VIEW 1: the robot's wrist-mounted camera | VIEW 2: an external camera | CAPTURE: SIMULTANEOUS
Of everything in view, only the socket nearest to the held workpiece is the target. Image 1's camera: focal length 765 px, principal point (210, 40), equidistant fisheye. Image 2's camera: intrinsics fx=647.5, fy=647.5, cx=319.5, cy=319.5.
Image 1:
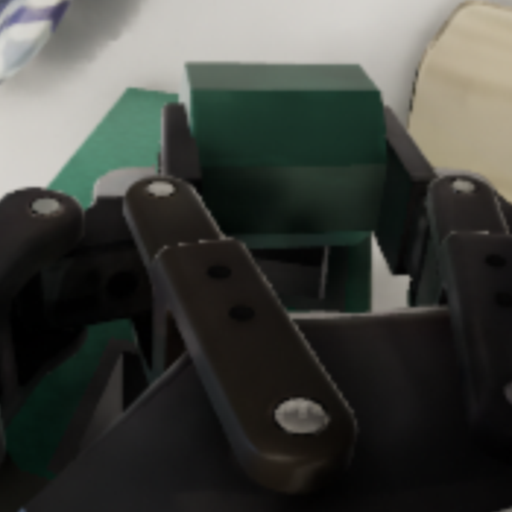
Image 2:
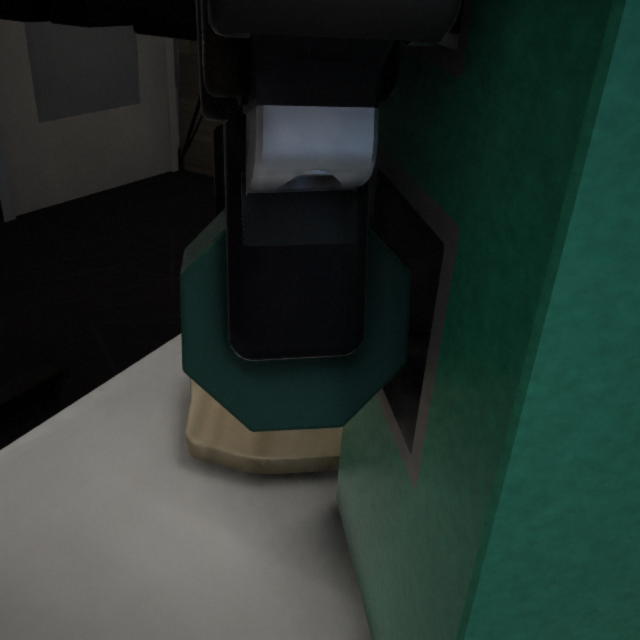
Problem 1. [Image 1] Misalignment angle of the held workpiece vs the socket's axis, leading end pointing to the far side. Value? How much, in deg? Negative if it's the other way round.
1

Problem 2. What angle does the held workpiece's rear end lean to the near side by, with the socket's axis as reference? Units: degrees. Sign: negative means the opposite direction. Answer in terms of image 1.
1

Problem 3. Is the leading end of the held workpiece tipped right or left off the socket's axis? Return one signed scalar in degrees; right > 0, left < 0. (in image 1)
1

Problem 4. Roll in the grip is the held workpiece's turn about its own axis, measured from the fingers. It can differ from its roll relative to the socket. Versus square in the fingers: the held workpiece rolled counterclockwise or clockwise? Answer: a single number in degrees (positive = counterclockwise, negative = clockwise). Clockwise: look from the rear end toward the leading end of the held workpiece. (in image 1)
2

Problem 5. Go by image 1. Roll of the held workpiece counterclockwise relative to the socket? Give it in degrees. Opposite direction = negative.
17

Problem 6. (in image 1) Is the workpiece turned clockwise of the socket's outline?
No.

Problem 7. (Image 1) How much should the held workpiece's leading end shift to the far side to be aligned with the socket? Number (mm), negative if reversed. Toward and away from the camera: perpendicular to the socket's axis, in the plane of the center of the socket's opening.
-2
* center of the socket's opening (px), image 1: (238, 235)
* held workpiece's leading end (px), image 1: (266, 229)
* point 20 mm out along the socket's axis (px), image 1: (246, 158)
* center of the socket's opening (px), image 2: (393, 301)
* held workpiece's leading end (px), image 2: (378, 298)
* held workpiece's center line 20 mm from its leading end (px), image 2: (279, 300)
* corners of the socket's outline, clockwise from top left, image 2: (378, 166), (444, 244), (411, 455), (360, 337)
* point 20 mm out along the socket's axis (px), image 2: (289, 303)
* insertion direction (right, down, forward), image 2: [0.99, -0.03, 0.17]
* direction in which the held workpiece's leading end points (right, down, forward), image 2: [0.98, -0.02, 0.18]
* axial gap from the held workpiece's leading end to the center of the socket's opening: 1 mm
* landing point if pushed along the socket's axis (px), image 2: (384, 298)
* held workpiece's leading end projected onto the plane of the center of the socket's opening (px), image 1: (265, 233)

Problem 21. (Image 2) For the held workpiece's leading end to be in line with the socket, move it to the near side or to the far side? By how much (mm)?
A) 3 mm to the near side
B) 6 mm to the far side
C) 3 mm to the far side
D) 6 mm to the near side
D
